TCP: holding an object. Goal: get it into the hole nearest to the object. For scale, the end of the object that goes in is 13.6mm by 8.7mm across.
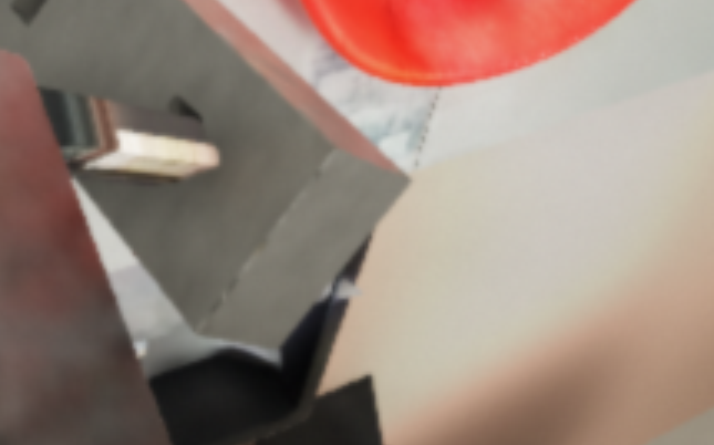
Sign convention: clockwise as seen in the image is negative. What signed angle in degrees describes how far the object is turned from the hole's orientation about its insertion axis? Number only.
-33.3

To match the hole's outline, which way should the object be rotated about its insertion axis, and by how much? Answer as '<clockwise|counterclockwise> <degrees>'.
counterclockwise 33.3

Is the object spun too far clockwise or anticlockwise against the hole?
clockwise

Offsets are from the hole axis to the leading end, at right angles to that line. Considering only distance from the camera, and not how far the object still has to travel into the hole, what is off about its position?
It is too close to the camera

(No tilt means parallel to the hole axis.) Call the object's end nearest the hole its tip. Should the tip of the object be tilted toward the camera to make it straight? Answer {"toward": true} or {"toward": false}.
{"toward": true}

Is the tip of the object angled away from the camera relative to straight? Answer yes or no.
yes

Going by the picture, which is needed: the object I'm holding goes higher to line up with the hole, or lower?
higher

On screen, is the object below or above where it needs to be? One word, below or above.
below

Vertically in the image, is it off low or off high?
Low

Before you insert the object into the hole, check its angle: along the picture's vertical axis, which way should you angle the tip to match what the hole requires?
Down
